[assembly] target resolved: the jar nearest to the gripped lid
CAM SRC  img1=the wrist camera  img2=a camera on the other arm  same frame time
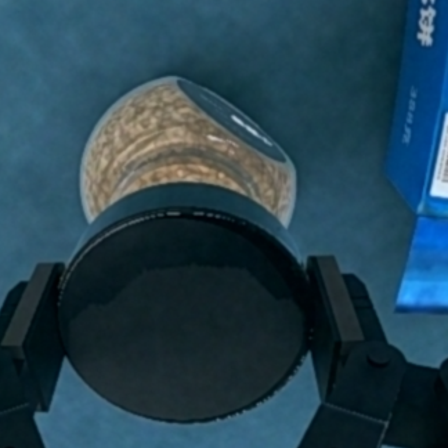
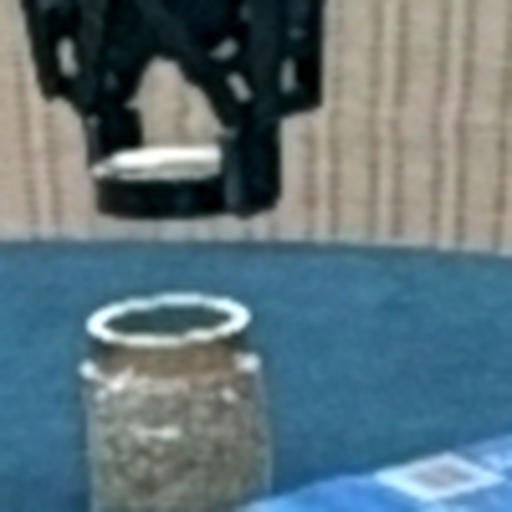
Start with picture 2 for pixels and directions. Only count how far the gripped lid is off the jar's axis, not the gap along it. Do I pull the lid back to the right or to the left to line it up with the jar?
left
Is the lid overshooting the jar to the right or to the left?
right
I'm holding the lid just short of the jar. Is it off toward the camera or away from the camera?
It's off away from the camera.
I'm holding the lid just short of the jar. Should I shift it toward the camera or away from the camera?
I should shift it toward the camera.
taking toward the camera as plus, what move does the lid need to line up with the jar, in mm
+2.8 mm
